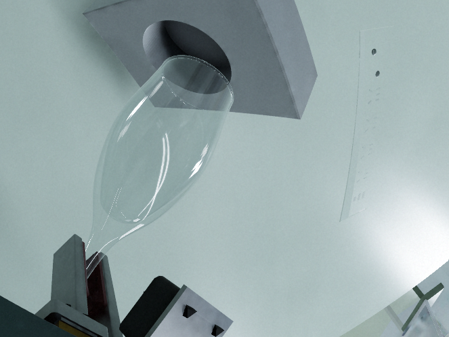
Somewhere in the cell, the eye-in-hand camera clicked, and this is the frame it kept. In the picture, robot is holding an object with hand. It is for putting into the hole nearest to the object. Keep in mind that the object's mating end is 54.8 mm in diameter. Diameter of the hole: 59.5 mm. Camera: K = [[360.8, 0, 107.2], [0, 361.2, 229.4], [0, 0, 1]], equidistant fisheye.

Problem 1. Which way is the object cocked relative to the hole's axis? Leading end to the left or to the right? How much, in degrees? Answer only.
0.4° left

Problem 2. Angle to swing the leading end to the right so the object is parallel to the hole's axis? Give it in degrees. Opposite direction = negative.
0.4

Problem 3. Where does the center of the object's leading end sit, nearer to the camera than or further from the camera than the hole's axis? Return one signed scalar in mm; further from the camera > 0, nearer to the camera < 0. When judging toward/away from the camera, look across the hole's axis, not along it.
7.1

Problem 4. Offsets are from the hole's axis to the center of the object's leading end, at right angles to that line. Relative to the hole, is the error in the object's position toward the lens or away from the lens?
Away from the lens

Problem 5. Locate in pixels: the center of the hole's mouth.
(185, 59)

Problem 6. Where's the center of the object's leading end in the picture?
(197, 84)

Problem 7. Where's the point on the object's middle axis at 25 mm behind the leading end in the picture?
(179, 113)

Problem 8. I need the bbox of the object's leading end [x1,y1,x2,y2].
[161, 54, 234, 112]

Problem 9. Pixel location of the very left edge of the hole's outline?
(143, 33)

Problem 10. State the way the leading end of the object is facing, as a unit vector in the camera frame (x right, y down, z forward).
[0.52, -0.84, 0.16]

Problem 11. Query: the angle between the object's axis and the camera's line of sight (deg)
53.6

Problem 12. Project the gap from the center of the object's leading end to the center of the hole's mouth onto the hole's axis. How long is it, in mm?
6.4 mm

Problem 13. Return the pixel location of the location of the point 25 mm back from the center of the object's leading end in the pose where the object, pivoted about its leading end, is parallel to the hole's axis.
(178, 113)

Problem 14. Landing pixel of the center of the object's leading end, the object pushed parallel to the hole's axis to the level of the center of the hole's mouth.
(201, 77)
